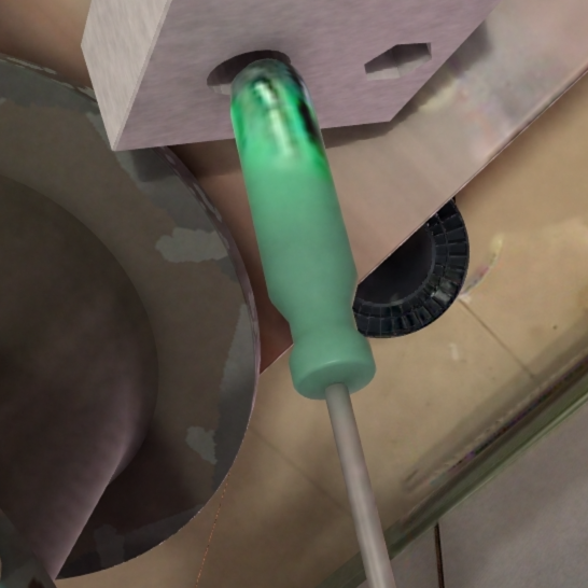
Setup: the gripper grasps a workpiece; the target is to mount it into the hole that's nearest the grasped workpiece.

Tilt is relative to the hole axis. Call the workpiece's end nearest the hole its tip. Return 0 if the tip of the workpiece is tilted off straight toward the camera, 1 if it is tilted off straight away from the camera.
1
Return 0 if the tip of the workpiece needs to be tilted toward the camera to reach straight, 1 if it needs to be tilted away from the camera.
0
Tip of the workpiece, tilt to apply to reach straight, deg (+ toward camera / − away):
19°
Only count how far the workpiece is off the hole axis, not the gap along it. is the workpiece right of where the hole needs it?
yes
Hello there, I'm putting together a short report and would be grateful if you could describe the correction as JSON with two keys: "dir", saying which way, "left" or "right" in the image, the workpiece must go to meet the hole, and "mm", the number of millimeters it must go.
{"dir": "left", "mm": 3}
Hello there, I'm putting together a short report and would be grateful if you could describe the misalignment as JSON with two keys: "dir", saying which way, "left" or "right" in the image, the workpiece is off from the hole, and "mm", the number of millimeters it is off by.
{"dir": "right", "mm": 3}
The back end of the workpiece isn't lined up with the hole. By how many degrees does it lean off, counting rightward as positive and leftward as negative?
-3°
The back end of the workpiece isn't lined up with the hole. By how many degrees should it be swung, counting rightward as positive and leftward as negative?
+3°
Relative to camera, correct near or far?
Far
